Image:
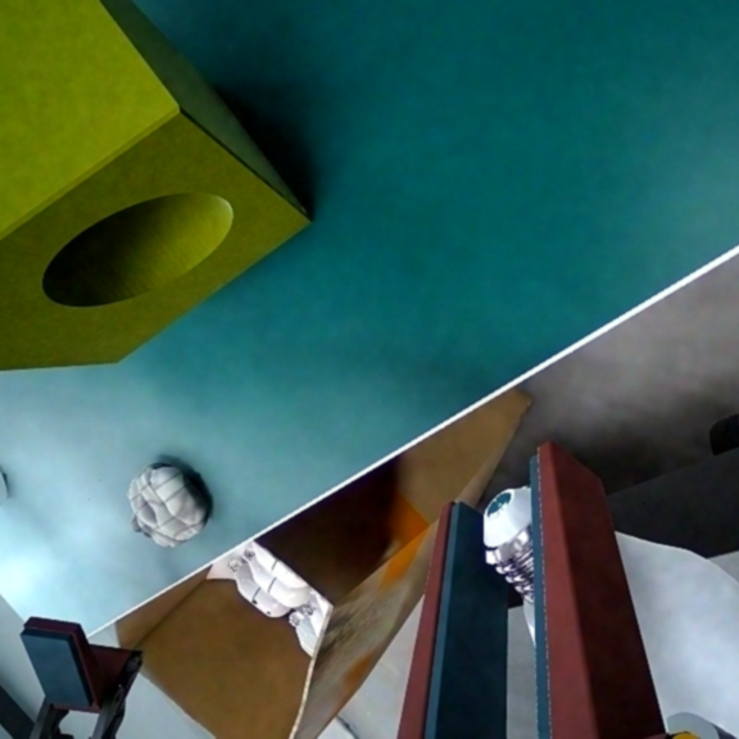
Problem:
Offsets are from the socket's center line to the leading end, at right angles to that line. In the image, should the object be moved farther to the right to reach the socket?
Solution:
No

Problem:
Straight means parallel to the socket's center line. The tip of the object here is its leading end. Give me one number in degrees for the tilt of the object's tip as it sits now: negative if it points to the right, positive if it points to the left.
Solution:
+8°

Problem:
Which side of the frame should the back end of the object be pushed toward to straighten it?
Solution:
Left

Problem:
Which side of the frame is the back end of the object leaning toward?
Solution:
Right

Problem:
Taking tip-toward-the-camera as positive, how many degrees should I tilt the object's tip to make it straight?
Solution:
-4 degrees

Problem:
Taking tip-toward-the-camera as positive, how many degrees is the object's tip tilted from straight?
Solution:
4 degrees
